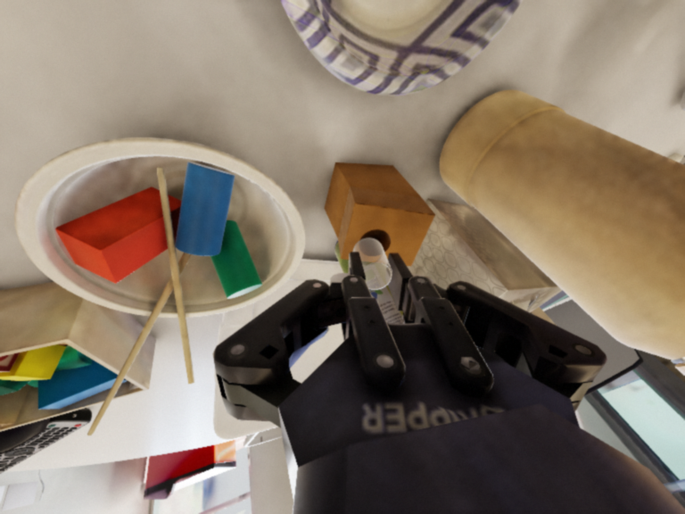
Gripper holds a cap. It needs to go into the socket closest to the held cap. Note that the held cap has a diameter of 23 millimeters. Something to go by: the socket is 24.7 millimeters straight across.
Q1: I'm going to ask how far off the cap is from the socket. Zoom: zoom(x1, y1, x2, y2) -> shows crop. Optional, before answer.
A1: zoom(310, 220, 420, 330)
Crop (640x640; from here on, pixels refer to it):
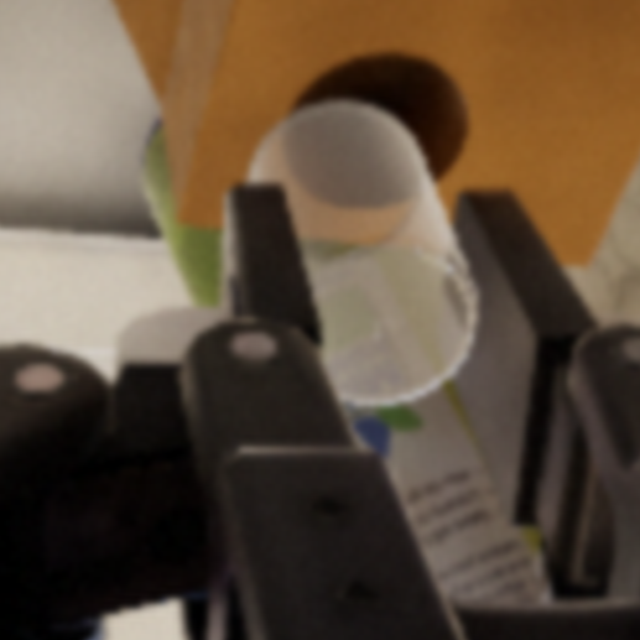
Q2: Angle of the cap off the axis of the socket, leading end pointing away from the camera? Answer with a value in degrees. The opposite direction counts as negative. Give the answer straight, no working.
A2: 11.4
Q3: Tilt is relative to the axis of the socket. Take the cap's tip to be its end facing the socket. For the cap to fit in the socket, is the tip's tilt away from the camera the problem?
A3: Yes
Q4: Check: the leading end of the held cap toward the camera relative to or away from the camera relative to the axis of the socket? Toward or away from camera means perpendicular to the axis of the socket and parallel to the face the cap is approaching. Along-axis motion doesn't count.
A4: Away
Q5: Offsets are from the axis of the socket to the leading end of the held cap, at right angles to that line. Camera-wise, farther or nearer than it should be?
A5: Farther
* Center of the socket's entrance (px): (375, 134)
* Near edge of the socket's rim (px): (352, 59)
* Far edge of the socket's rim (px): (397, 204)
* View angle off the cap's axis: 26.2°
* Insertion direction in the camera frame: [-0.09, -0.60, 0.79]
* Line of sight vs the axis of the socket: 36.4°
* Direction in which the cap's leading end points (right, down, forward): [-0.05, -0.44, 0.90]
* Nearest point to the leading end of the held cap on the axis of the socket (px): (383, 155)
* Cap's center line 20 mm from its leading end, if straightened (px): (364, 281)
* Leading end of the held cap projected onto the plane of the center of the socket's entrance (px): (329, 161)
